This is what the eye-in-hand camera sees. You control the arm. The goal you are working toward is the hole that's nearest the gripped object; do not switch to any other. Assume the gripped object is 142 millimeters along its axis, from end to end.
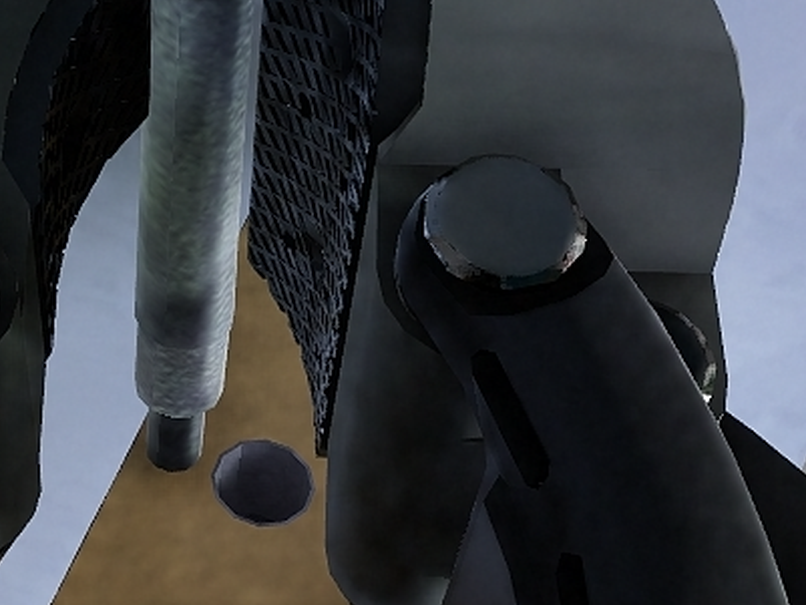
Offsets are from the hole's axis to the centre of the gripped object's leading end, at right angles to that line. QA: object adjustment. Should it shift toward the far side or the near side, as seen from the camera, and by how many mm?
Near side, 1 mm
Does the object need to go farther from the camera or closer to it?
Closer to the camera, by 1 mm.
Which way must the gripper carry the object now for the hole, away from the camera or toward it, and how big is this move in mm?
Toward the camera, 1 mm.
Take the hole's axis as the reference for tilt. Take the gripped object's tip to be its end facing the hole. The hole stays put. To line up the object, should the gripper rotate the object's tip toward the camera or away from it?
Rotate the tip 2.7° away from the camera.
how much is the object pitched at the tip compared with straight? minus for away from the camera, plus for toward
+2.7°
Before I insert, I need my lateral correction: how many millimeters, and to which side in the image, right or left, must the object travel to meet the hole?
10 mm, right
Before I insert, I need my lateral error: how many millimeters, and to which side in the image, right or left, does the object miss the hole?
10 mm, left
